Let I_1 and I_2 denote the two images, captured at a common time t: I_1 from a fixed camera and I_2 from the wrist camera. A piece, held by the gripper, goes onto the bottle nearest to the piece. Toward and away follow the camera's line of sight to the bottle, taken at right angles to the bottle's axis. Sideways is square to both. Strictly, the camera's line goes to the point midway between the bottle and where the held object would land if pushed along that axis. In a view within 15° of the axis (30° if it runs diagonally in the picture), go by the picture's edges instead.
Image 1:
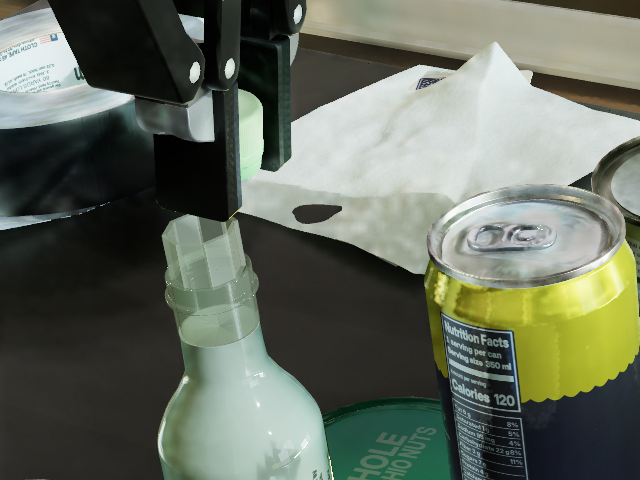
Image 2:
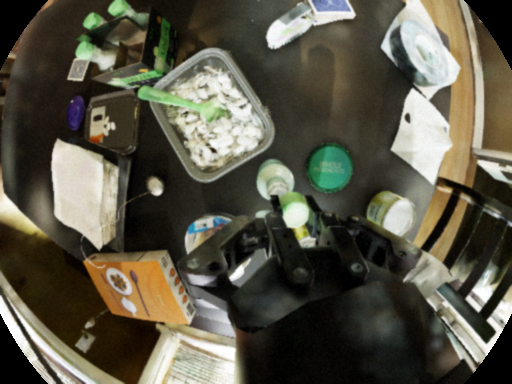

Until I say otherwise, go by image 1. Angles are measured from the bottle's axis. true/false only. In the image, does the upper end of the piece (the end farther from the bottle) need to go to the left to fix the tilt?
true
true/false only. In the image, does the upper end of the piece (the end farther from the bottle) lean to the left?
false
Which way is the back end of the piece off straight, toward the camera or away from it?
Toward the camera, by 3°.
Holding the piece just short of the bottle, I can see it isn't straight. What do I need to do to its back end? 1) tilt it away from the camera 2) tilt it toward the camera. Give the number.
1
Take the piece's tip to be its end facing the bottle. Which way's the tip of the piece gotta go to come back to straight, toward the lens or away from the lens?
Toward
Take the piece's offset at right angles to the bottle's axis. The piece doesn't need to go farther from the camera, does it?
No, it doesn't.
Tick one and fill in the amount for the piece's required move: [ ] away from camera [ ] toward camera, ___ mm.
Toward camera, 5.8 mm
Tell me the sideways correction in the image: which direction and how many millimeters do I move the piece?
Left, 7.2 mm
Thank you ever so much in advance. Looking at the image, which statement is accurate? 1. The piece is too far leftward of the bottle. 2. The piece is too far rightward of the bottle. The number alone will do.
2
